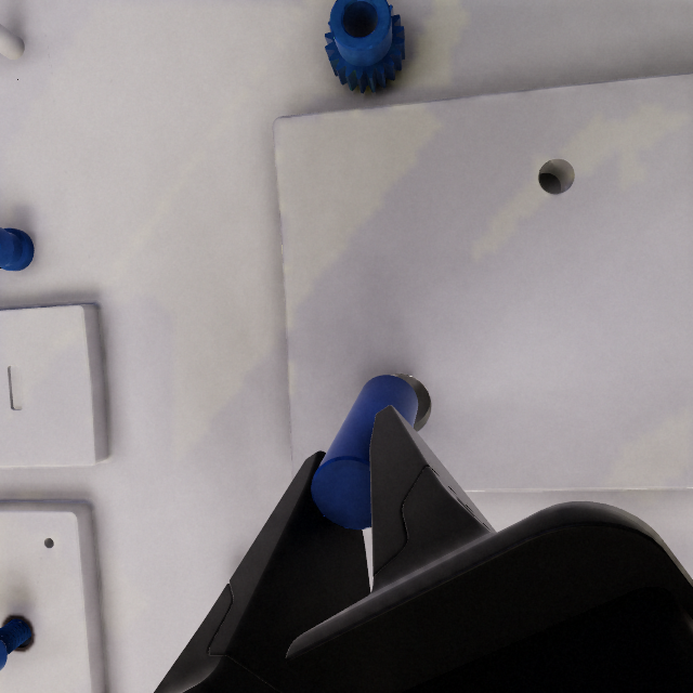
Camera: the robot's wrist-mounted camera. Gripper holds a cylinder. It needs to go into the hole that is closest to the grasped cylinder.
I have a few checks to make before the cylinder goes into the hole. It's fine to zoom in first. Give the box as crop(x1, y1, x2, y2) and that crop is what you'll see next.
crop(310, 360, 520, 570)
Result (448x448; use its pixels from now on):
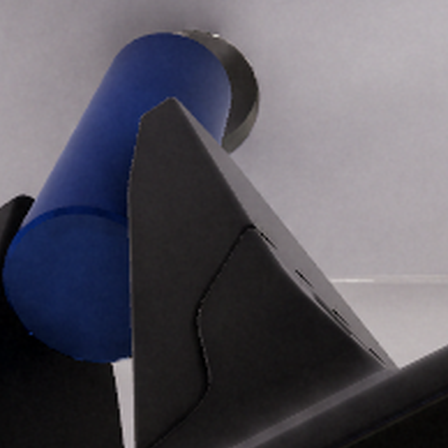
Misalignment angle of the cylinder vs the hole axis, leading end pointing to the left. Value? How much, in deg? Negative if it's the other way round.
-4.5
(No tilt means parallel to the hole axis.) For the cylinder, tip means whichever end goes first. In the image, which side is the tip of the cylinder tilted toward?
Right
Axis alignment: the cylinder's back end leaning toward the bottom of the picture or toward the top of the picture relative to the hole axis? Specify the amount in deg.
down, 11.9 degrees
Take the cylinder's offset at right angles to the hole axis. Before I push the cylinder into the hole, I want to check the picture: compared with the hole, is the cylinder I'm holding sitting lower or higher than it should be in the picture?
higher
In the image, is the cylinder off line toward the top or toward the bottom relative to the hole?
Toward the top
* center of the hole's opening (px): (191, 98)
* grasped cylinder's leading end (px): (168, 89)
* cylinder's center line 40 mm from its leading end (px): (109, 239)
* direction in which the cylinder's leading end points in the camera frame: [0.22, -0.26, 0.94]
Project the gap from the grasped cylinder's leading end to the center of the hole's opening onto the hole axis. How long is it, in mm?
Hard to tell from nearly end-on: probably 0 to 5 mm. A side view would help.
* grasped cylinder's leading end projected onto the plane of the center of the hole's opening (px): (170, 86)
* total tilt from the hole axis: 12.8 degrees
